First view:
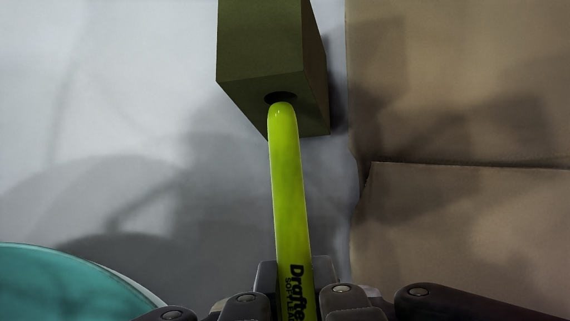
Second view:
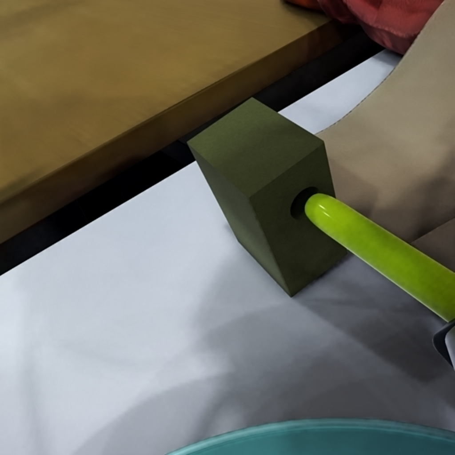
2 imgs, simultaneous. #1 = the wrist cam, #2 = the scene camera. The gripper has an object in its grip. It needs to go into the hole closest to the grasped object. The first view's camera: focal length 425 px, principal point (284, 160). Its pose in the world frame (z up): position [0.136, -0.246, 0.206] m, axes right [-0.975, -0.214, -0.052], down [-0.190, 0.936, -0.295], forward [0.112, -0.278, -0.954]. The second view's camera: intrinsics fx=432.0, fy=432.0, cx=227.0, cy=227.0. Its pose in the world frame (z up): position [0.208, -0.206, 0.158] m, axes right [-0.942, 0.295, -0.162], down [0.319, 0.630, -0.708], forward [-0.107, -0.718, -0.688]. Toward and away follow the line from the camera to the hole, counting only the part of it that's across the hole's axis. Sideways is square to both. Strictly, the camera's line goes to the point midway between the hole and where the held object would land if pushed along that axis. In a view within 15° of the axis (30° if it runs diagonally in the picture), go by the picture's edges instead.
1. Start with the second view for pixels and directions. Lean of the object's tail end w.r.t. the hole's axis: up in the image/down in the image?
up
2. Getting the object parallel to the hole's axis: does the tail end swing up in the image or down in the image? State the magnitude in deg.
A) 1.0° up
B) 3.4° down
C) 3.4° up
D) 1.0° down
B
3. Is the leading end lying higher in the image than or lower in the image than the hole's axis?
higher
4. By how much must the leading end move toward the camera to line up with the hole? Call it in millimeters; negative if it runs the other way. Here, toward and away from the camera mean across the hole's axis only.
-2.5
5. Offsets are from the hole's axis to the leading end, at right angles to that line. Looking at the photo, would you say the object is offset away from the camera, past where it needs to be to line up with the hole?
No
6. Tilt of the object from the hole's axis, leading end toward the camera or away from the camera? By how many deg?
toward, 1.8°
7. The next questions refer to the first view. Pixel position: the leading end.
(280, 105)
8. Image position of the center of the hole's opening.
(281, 99)
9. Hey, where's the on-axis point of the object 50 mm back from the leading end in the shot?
(292, 233)
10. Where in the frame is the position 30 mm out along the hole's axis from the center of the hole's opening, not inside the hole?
(282, 171)
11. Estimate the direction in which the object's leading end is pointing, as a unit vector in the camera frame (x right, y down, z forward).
[-0.09, -0.95, 0.31]
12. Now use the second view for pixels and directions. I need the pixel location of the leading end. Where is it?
(312, 203)
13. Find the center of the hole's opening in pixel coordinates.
(305, 203)
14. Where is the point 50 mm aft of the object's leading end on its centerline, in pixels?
(435, 286)
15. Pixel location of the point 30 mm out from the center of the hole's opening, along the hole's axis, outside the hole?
(364, 250)
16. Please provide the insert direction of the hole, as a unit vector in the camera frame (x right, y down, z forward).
[-0.51, -0.54, 0.67]
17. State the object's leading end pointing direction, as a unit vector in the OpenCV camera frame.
[-0.56, -0.50, 0.66]
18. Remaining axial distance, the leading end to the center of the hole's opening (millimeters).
4.1 mm
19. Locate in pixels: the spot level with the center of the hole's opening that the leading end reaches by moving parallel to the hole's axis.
(305, 197)
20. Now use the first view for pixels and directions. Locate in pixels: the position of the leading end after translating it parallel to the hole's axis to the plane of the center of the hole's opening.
(280, 95)
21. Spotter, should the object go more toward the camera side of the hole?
No
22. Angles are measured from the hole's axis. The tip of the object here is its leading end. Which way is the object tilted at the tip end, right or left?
Left
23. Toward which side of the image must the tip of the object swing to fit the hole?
Right
